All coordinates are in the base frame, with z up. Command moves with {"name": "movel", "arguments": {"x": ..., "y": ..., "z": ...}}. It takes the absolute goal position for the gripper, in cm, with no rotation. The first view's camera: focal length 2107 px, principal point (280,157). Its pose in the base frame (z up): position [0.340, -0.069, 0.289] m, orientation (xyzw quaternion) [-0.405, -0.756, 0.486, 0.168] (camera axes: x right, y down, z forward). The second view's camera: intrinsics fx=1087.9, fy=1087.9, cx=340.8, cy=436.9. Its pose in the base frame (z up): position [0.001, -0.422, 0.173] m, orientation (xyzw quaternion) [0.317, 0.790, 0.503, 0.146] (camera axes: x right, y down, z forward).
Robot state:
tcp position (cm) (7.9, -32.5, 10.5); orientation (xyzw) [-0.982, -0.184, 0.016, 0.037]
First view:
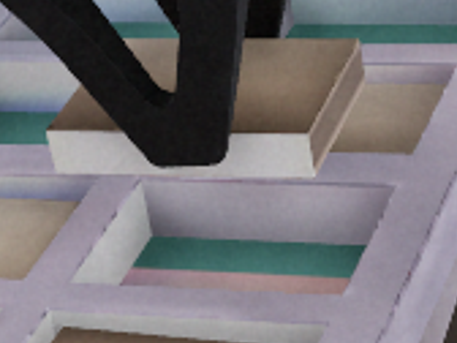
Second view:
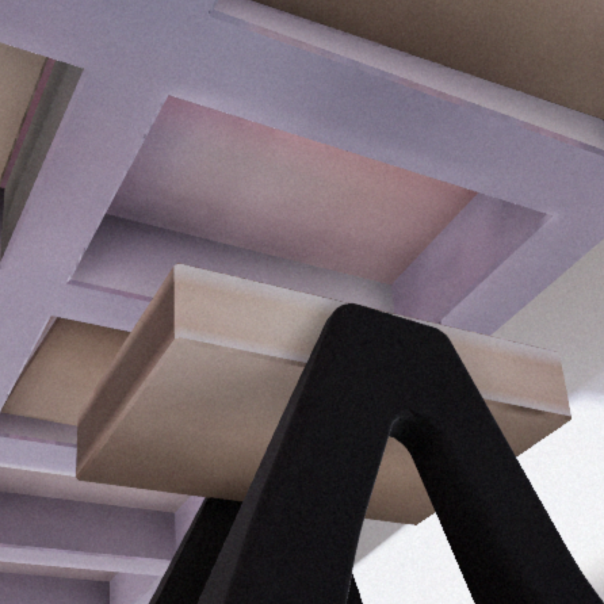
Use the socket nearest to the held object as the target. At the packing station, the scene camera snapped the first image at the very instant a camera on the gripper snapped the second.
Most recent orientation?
[-0.982, -0.184, 0.016, 0.037]
